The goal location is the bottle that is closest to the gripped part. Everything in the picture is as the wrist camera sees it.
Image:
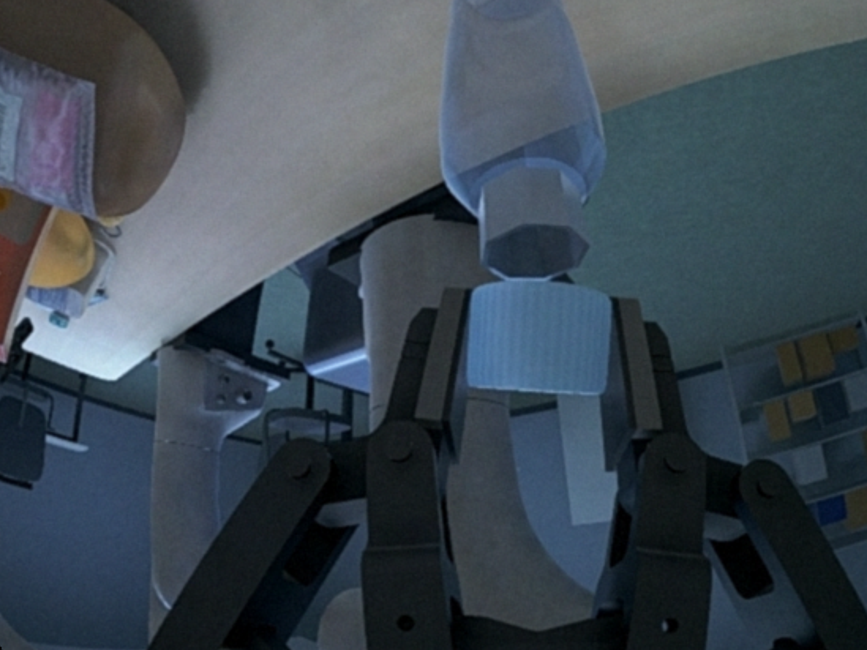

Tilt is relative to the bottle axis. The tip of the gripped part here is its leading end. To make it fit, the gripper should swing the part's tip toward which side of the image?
Left
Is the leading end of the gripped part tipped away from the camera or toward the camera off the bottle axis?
Toward
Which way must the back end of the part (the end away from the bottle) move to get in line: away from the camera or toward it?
Toward it
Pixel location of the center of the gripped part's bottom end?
(541, 298)
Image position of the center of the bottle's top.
(534, 255)
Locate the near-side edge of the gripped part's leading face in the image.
(535, 279)
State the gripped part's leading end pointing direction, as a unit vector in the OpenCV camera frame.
[0.06, -0.98, 0.20]
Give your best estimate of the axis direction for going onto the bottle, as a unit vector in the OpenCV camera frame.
[-0.11, -0.90, 0.42]
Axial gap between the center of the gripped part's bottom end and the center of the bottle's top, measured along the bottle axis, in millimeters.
12.7 mm
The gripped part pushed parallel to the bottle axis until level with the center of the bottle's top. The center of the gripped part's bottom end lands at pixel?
(536, 254)
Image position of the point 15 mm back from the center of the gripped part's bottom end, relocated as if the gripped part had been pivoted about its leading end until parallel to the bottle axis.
(548, 356)
